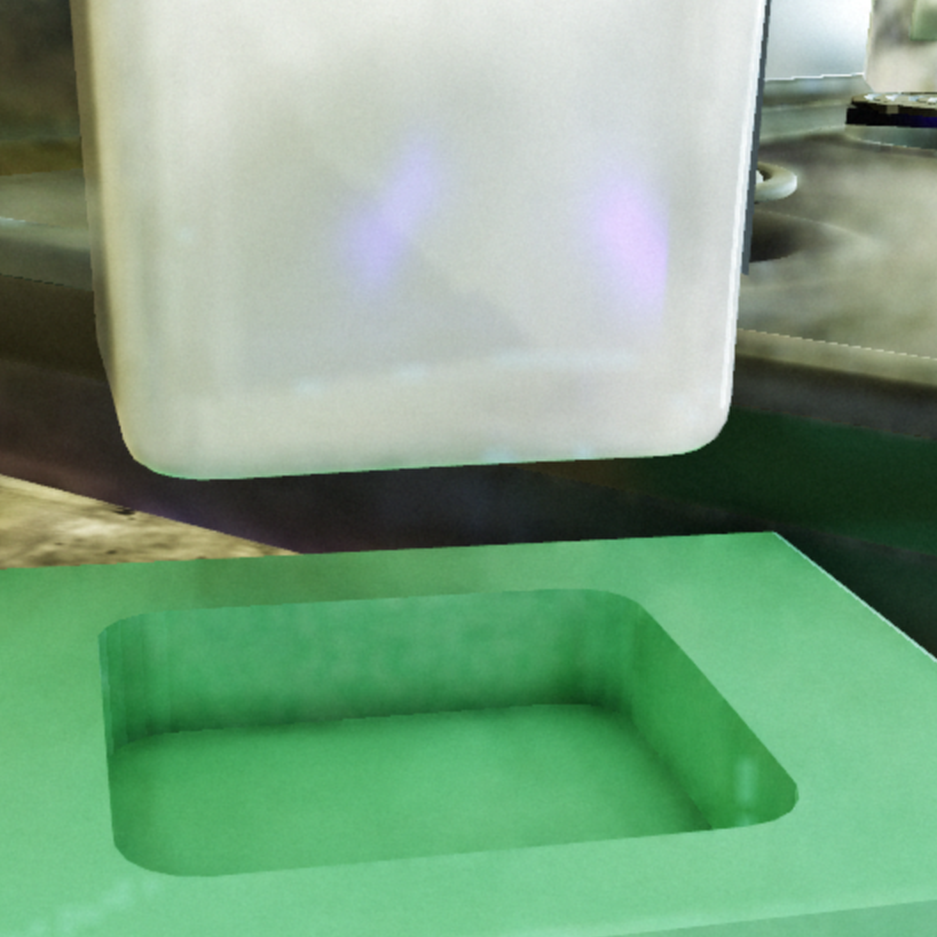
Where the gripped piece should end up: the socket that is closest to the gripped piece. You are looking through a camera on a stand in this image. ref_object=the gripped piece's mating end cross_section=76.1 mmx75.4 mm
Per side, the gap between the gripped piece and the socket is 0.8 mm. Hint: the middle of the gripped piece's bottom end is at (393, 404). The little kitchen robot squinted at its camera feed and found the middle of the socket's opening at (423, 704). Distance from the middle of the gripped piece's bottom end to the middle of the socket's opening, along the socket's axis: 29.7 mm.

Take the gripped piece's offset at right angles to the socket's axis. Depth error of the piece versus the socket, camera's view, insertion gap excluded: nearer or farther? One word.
farther
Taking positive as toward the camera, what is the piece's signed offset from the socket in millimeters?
-35 mm
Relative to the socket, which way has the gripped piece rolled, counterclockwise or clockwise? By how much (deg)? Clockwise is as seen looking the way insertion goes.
Counterclockwise, 1°
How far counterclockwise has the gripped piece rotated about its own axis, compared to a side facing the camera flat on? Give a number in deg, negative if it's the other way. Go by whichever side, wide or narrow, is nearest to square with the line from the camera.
12
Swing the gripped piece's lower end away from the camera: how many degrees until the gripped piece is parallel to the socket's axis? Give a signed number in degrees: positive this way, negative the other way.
1
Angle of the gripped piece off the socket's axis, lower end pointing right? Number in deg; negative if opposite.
1
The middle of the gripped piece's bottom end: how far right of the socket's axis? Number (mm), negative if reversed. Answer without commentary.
-4
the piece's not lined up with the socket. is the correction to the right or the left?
to the right
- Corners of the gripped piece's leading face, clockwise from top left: (104, 360), (567, 344), (743, 457), (138, 490)
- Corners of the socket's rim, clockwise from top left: (95, 614), (623, 585), (837, 818), (115, 887)
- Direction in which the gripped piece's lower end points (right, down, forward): [-0.02, 0.93, 0.38]
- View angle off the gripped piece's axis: 77°
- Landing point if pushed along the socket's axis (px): (391, 607)
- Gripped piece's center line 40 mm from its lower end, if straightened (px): (394, 96)
